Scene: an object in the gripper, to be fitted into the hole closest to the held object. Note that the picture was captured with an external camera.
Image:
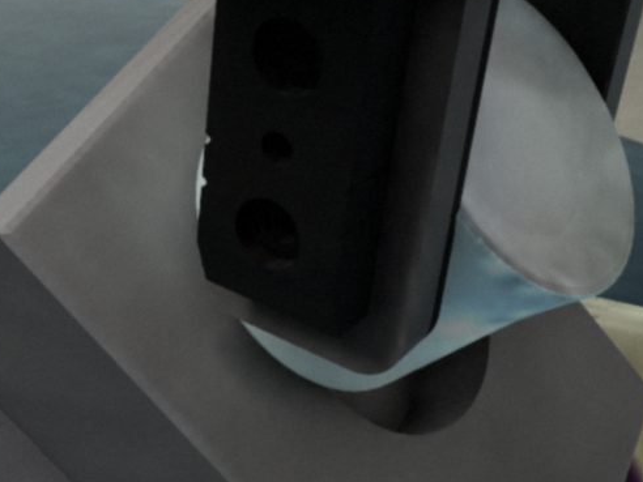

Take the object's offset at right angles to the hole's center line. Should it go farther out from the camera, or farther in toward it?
Farther out from the camera, 8 mm.
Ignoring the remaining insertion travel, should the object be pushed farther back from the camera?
Yes.
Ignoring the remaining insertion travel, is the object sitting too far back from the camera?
No.
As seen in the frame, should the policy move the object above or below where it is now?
Below
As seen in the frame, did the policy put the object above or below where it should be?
Above
